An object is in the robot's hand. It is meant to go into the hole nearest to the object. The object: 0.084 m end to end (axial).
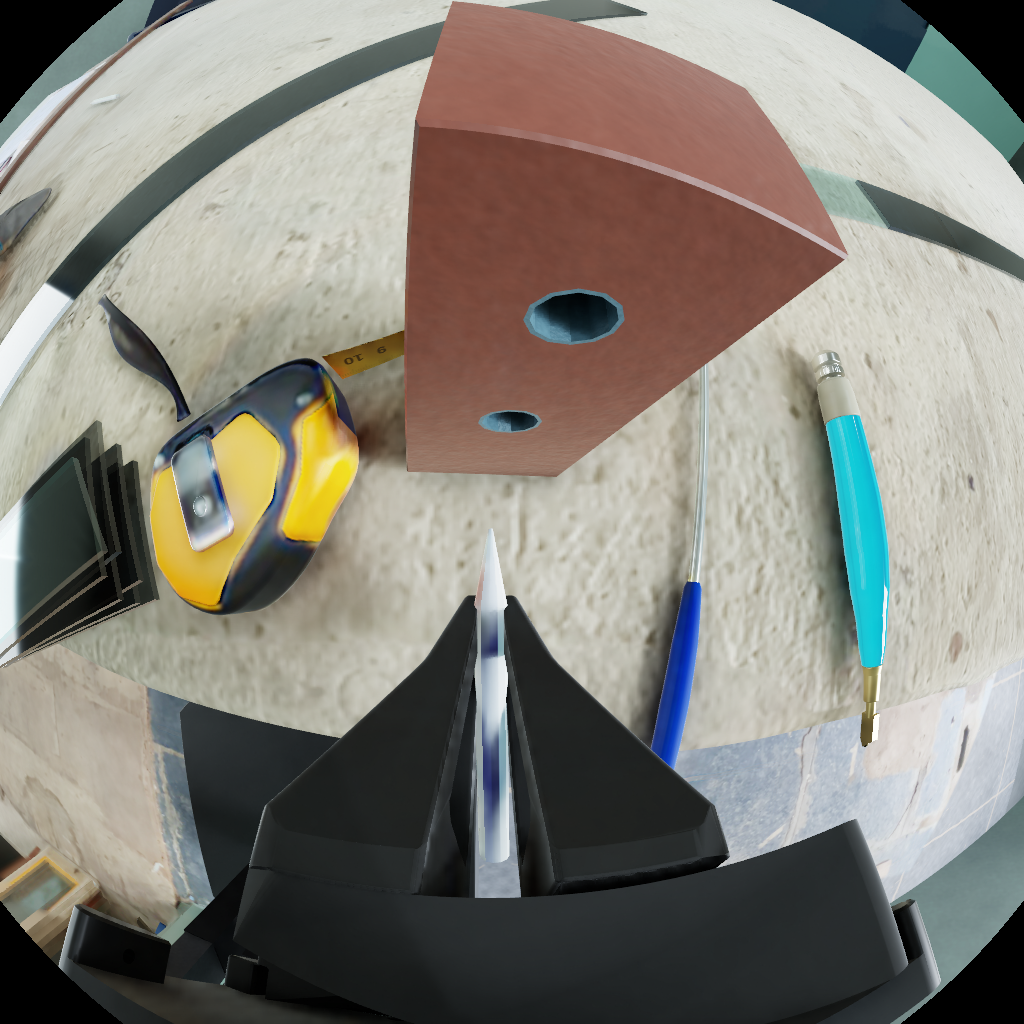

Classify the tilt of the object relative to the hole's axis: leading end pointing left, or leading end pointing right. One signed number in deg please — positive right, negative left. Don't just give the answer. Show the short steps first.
Leading end at x=490, y=528
50 mm back along its center line: x=492, y=739
If it were straight, that would be at x=494, y=739
The difference has a component of 2.4 px left
At about 4.27 px/mm, that's 2.4 / 4.27 = 0.6 mm
Its tail end leans asin(0.6 / 50) = 1° that way, so its leading end points right
Answer: +1
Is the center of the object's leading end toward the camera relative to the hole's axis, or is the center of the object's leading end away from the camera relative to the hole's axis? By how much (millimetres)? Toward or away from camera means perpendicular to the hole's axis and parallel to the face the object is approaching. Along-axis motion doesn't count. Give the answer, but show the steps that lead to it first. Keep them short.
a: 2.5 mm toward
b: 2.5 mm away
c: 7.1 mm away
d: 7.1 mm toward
Leading end at x=490, y=528, hole at x=510, y=422
Gap along the axis ≈ 23.4 mm
Pushed straight in, it lands at x=489, y=432
Its miss has a component of 10.5 px away from the camera
Scale that way ≈ 1.47 px/mm
Offset = 10.5 / 1.47 = 7.1 mm
Answer: c
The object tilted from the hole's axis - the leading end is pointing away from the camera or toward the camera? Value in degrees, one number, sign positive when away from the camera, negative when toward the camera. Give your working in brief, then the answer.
If it were straight, the object would be seen about 83° from end-on
It's seen about 83° from end-on
Its tail end leans 83 - 83 = 0°
Answer: 0
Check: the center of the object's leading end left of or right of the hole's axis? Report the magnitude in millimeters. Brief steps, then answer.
Leading end at x=490, y=528, hole at x=510, y=422
Gap along the axis ≈ 23.4 mm
Pushed straight in, it lands at x=489, y=432
Its miss has a component of 20.2 px left
Scale that way ≈ 4.26 px/mm
Offset = 20.2 / 4.26 = 4.7 mm
Answer: 4.7 mm left
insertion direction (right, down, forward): [-0.02, -0.99, 0.16]
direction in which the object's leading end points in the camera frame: [-0.01, -0.99, 0.16]
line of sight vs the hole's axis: 69°
